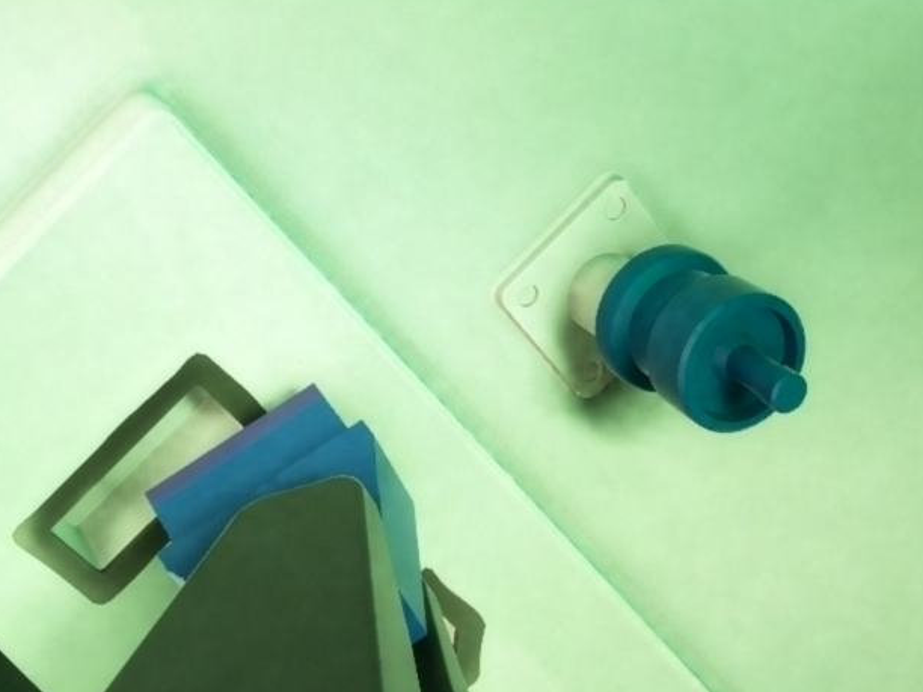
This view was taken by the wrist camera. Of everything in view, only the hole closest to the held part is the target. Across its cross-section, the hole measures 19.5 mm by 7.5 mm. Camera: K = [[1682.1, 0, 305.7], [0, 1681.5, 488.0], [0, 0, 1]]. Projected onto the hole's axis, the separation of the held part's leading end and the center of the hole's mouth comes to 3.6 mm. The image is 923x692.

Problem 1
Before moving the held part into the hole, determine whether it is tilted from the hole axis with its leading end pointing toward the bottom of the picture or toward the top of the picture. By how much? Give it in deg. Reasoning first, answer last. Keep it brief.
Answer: Leading end at x=244, y=460
10 mm back along its center line: x=283, y=523
If it were straight, that would be at x=281, y=505
The difference has a component of 19.1 px toward the bottom of the picture
At about 10.28 px/mm, that's 19.1 / 10.28 = 1.9 mm
Its rear end leans asin(1.9 / 10) = 11° that way, so its leading end points toward the top of the picture
Final answer: Up, 11°

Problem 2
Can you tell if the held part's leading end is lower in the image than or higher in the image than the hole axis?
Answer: Higher

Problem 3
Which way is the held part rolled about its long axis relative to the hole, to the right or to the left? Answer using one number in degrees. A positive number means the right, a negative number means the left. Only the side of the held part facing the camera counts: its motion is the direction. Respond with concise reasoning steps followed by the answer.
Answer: Across its leading end, its midline runs from x=161, y=515 to x=327, y=405
Matched to the hole, that would run from x=170, y=525 to x=319, y=394
So it's rolled about 10° to the right
Final answer: 10

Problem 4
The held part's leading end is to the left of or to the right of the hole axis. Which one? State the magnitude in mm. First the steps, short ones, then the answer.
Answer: Leading end at x=244, y=460, hole at x=149, y=481
Gap along the axis ≈ 3.6 mm
Pushed straight in, it lands at x=232, y=445
Its miss has a component of 84.7 px to the right
Scale that way ≈ 10.42 px/mm
Offset = 84.7 / 10.42 = 8.1 mm
Final answer: Right, 8.1 mm

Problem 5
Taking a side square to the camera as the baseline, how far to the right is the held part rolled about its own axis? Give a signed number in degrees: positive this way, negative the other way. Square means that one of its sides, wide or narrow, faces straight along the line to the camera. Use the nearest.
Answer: -3
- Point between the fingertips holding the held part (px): x=322, y=538
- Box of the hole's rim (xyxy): [47, 381, 249, 576]
